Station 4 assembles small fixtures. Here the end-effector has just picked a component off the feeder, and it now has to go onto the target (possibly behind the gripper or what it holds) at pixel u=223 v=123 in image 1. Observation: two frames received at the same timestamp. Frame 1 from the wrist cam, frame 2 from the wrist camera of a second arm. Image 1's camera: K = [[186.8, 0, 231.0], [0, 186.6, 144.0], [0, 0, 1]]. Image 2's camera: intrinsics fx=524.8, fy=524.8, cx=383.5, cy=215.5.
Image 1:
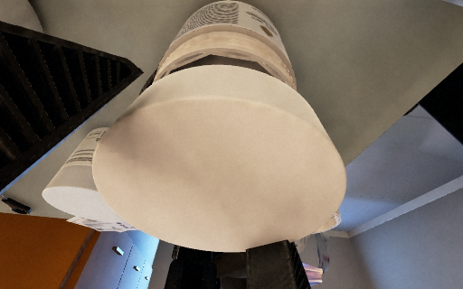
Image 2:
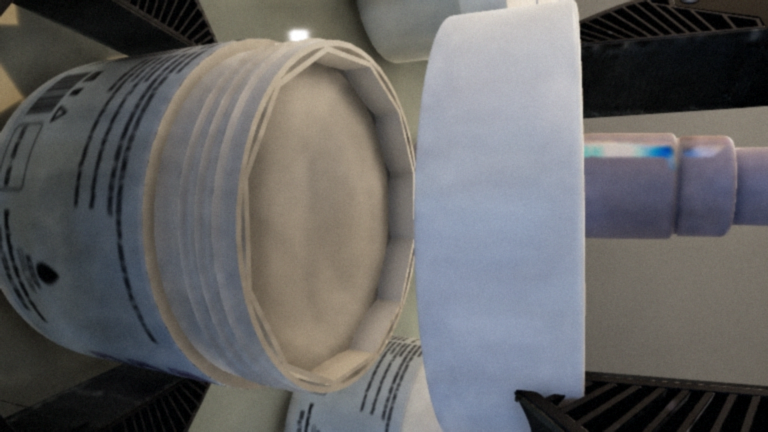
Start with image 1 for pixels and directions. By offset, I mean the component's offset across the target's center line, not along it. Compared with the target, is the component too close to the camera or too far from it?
Too close
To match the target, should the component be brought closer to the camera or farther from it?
Farther
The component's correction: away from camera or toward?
Away from the camera.
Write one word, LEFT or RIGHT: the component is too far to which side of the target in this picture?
RIGHT
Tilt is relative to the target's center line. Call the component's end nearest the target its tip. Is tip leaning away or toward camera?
away
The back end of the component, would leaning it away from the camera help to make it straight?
Yes
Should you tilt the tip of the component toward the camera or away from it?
toward
